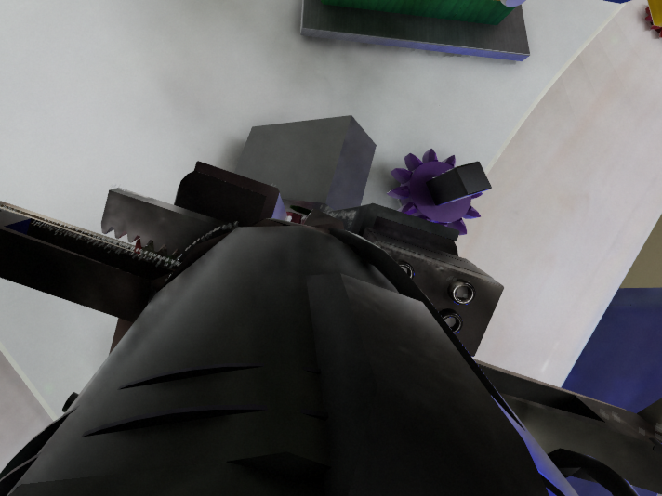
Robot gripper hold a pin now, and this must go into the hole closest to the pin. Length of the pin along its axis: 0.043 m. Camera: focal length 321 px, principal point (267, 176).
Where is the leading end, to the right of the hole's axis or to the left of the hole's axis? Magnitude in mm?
3 mm left
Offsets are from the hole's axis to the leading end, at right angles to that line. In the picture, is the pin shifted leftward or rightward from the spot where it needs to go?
It's shifted leftward.
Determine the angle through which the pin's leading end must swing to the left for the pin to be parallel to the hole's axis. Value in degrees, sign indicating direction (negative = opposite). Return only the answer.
-1
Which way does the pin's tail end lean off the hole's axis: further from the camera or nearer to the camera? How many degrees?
3 degrees further
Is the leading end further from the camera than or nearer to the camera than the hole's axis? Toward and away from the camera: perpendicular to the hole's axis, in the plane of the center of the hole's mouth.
further
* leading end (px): (295, 214)
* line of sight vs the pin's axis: 81 degrees
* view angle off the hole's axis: 77 degrees
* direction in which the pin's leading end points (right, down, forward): [0.31, -0.92, 0.24]
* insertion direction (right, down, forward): [0.33, -0.90, 0.29]
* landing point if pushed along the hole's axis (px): (296, 211)
